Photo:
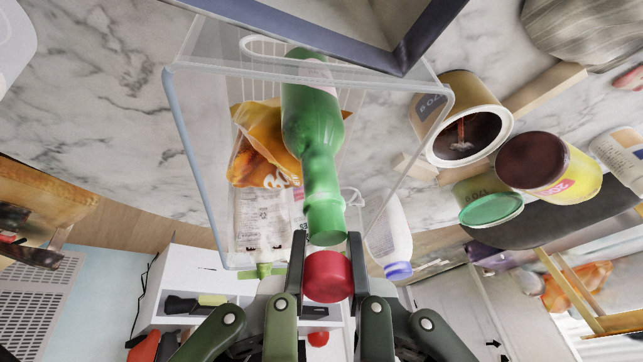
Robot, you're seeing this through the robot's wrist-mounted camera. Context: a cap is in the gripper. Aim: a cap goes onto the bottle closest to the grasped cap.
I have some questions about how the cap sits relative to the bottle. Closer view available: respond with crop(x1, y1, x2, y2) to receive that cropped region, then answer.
crop(260, 210, 360, 310)
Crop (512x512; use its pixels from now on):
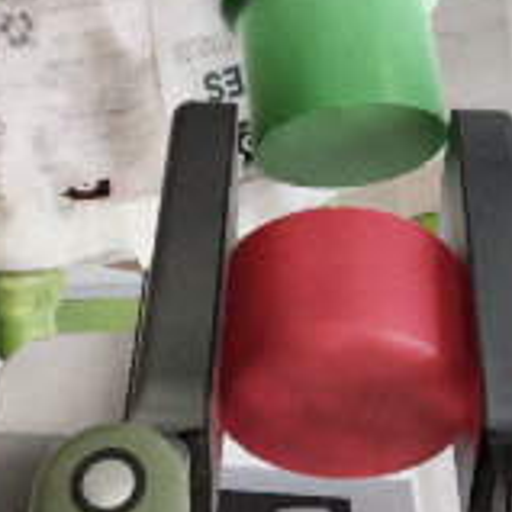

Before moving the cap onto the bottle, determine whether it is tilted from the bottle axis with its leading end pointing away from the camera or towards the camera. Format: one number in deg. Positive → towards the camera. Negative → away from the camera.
-18

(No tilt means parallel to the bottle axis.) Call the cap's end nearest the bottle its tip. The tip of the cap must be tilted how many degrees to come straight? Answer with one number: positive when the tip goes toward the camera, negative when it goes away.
+18°
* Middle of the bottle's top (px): (351, 148)
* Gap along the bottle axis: 15.3 mm
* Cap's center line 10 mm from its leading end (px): (340, 374)
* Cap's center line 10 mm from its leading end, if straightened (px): (355, 388)
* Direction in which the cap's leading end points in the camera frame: [0.03, -0.58, 0.81]

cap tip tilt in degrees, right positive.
7

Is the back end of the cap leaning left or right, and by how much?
Left, 7°
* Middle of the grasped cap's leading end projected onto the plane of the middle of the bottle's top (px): (324, 143)

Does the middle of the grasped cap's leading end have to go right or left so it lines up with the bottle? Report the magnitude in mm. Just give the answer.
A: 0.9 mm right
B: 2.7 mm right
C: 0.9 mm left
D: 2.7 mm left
B

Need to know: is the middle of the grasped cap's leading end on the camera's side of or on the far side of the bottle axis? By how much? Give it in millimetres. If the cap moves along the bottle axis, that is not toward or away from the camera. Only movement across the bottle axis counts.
Camera's side, 2.3 mm

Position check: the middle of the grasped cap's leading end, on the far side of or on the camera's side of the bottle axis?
Camera's side
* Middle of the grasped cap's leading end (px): (342, 284)
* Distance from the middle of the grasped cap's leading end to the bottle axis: 3.6 mm
